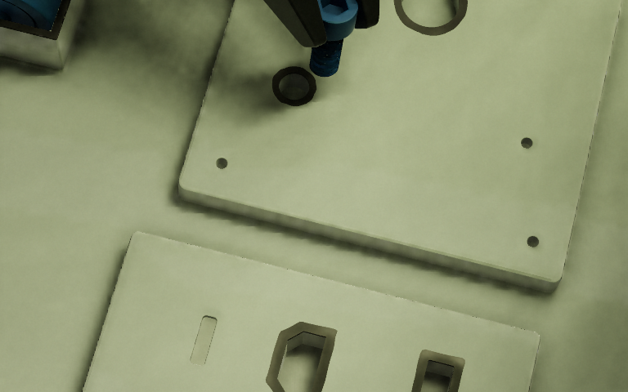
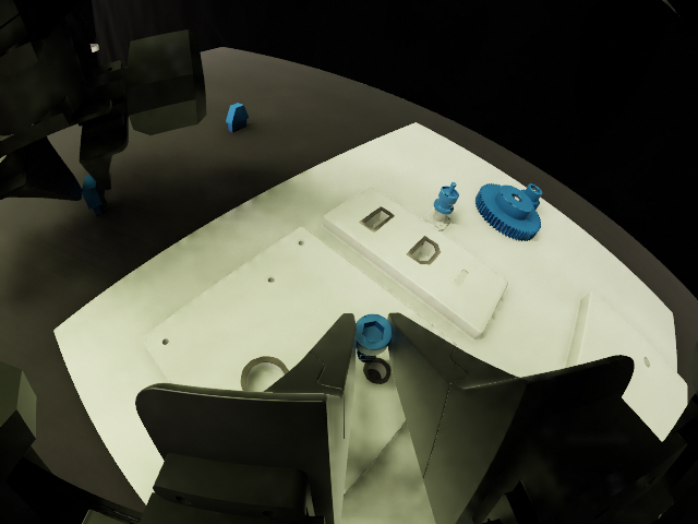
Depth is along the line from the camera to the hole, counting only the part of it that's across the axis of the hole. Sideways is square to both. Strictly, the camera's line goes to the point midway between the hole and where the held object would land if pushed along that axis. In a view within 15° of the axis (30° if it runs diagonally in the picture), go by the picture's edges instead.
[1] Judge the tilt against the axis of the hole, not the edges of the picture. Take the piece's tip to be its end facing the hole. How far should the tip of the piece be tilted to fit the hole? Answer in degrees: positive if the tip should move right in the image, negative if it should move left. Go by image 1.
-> +2.7°
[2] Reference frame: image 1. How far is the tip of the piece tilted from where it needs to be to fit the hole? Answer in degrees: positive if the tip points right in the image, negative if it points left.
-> -2.7°
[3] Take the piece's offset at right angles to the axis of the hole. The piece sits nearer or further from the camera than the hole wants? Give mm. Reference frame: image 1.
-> Further, 1 mm.
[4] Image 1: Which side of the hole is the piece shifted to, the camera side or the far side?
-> The far side, 1 mm.
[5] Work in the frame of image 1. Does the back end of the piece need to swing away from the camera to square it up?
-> No
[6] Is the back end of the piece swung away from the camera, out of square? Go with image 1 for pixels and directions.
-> Yes
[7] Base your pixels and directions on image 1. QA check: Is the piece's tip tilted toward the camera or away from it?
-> The tip is tilted 10.4° toward the camera.
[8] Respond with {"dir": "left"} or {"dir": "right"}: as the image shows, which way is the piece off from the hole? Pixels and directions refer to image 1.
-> {"dir": "right"}
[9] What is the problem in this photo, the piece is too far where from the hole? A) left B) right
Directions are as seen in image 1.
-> B
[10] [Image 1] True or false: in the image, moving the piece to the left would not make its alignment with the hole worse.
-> True
